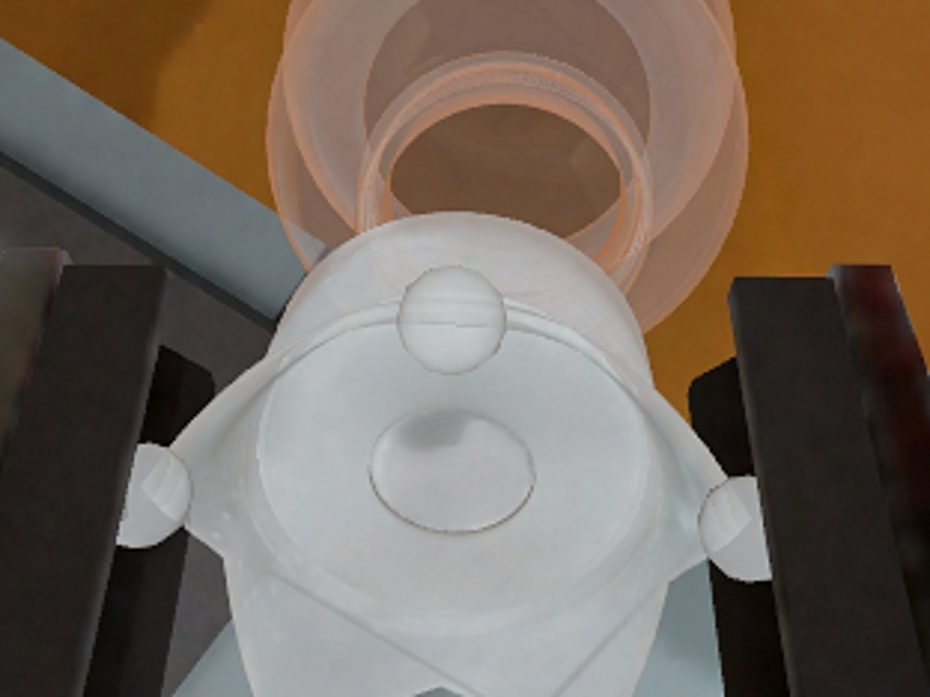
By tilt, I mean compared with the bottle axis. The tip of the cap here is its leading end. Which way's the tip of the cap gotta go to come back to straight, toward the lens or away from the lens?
Away
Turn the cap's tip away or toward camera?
away
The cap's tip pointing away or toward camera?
toward
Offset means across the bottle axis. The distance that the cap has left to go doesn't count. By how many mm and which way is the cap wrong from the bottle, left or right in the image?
3.5 mm left
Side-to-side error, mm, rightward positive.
-3.5 mm
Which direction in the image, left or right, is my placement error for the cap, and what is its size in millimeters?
Left, 3.5 mm
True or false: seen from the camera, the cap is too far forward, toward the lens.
False
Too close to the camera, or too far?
Too far.
